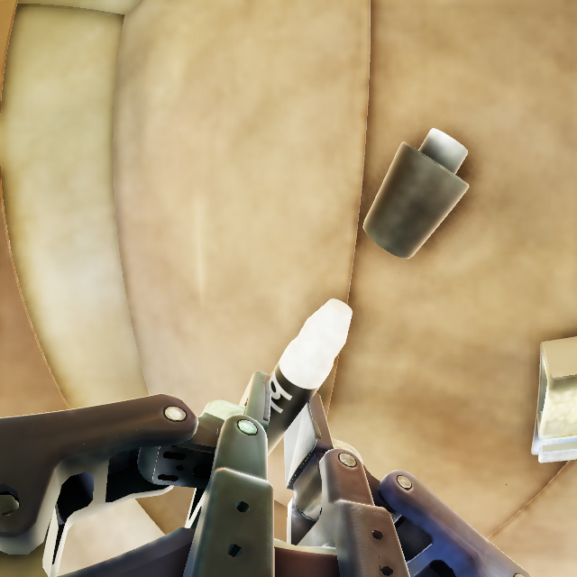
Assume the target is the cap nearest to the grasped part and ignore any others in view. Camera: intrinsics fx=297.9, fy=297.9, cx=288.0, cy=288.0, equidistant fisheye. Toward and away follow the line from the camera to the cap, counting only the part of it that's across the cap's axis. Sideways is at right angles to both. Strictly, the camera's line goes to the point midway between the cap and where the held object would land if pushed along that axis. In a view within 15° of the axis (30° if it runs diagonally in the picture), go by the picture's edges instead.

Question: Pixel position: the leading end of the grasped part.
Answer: (340, 306)

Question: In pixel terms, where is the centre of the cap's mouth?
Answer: (388, 239)

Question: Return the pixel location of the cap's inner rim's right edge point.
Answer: (411, 255)

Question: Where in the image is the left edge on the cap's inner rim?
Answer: (364, 223)

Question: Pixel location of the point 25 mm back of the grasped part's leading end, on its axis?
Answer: (306, 363)

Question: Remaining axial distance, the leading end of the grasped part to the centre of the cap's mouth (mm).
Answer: 27 mm

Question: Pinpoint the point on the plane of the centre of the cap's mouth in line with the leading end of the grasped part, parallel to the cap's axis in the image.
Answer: (388, 237)

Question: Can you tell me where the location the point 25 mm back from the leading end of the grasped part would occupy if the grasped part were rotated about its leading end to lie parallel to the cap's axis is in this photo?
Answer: (306, 354)

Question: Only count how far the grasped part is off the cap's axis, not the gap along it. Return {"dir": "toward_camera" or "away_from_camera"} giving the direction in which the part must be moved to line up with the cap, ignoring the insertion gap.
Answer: {"dir": "toward_camera"}

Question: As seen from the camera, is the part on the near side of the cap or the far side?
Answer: far

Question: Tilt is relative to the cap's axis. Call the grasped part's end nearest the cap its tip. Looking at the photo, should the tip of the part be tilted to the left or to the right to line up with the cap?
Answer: To the right.

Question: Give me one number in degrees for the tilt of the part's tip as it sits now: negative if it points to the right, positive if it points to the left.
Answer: +4°

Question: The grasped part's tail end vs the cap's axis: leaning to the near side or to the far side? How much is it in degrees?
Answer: 10° to the near side
